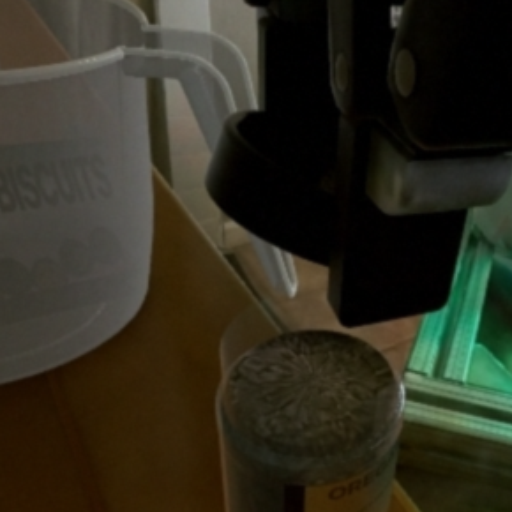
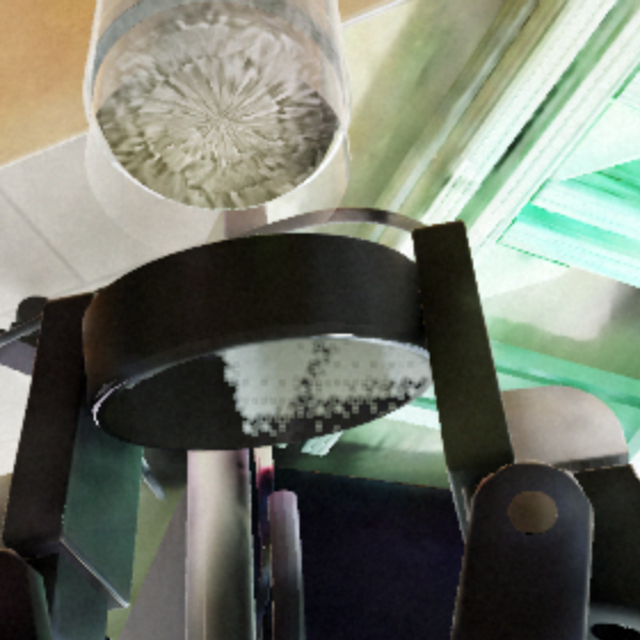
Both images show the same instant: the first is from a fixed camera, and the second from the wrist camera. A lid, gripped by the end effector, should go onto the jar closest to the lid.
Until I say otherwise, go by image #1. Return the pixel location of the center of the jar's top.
x=314, y=381
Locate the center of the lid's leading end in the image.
x=320, y=215
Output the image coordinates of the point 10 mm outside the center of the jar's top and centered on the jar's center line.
x=316, y=349
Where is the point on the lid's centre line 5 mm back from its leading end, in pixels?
x=329, y=193
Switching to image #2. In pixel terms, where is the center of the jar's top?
x=220, y=122
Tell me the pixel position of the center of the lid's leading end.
x=257, y=314
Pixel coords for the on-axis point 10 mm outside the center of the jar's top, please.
x=220, y=161
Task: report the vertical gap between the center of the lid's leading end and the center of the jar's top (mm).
41.7 mm
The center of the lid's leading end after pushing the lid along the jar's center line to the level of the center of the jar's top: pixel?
x=251, y=122
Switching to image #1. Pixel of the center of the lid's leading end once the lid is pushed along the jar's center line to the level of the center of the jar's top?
x=314, y=366
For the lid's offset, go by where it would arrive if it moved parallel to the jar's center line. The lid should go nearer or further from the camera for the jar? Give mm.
Nearer, 4.9 mm.
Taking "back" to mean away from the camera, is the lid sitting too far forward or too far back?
too far back
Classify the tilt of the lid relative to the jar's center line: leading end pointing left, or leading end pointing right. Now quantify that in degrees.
left, 18.3°
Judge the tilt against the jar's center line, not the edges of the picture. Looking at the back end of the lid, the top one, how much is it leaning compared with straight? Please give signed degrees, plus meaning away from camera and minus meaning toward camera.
+7.4°
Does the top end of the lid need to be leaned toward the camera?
Yes
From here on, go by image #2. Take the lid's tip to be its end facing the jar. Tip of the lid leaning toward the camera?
Yes
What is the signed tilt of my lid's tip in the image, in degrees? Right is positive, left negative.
-6.0°
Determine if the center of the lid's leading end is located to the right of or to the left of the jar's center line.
right
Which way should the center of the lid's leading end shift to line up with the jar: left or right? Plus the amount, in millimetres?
left, 4.9 mm
